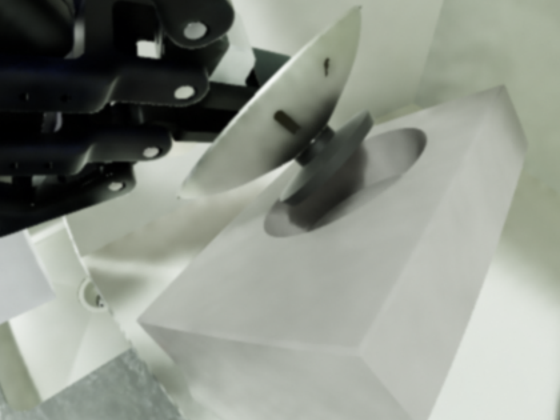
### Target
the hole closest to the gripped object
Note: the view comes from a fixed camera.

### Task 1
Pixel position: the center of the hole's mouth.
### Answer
(342, 177)

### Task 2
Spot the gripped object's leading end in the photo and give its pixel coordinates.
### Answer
(331, 161)

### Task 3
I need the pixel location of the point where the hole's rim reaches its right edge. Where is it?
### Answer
(421, 129)

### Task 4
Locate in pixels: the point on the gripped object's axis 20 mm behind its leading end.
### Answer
(287, 119)

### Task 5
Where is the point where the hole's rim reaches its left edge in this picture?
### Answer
(263, 225)

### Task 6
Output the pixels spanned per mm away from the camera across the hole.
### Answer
0.9

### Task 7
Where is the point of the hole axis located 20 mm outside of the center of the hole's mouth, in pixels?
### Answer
(311, 127)

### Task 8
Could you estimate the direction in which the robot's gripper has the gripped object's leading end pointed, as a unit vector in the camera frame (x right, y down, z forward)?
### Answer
[0.70, 0.66, 0.27]

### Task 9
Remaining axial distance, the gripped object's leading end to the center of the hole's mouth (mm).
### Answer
6.9 mm

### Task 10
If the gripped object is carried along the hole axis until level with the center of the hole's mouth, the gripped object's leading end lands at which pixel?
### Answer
(341, 178)

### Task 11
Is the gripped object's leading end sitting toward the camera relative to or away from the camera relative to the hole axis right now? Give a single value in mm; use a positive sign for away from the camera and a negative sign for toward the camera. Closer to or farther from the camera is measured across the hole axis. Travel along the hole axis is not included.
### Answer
-0.9

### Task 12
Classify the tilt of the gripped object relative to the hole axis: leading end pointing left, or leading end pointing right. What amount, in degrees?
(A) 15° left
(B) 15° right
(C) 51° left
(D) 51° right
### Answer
B

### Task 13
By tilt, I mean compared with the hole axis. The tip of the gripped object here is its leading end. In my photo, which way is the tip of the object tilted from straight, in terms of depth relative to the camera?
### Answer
Toward the camera

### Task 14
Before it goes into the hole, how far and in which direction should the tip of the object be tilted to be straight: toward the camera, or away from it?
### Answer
6° away from the camera
